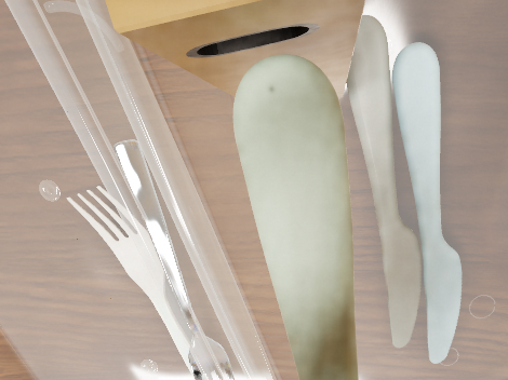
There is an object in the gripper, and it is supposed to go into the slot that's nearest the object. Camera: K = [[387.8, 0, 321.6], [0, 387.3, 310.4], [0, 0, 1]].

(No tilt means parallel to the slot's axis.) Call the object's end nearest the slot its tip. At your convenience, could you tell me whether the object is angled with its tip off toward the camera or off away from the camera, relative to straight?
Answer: Away

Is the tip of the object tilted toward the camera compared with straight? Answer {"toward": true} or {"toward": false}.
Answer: {"toward": false}

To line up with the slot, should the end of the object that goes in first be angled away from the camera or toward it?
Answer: toward

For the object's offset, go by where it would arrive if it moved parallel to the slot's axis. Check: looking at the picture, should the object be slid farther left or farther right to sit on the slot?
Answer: Farther left

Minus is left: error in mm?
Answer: 4.0 mm

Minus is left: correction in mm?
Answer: -4.0 mm

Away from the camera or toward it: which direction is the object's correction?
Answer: Away from the camera.

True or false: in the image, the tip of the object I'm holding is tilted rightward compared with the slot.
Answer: True

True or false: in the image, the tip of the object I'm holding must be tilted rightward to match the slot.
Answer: False
